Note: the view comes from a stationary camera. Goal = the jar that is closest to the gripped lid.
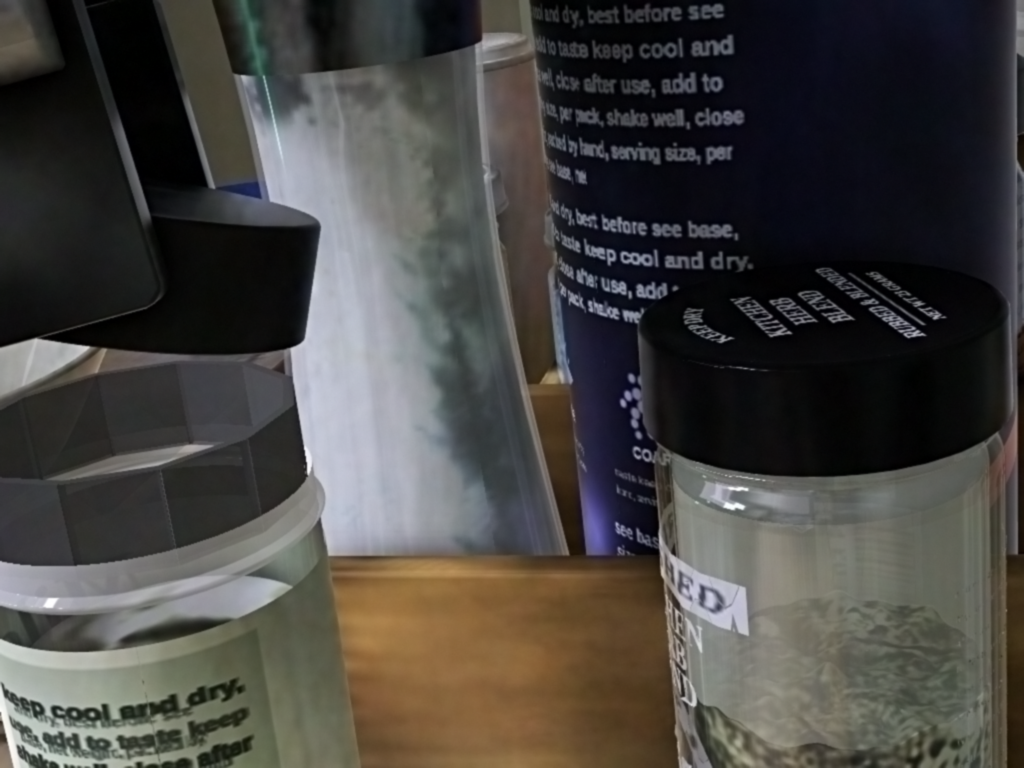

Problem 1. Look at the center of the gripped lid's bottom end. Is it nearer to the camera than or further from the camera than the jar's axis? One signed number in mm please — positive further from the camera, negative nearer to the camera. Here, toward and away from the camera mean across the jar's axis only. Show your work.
Lower end at (107, 310), jar at (124, 416)
Gap along the axis ≈ 13.8 mm
Pushed straight on, it lands at (127, 410)
Its miss has a component of 5.5 px further from the camera
Scale that way ≈ 2.31 px/mm
Offset = 5.5 / 2.31 = 2.4 mm
Final answer: 2.4
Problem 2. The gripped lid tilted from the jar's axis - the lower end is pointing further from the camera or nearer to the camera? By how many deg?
3 degrees nearer
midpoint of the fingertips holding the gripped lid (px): (125, 309)
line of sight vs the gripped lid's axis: 80 degrees
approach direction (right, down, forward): [0.11, 0.94, 0.32]
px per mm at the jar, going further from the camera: 2.3
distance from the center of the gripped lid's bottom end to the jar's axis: 2.4 mm
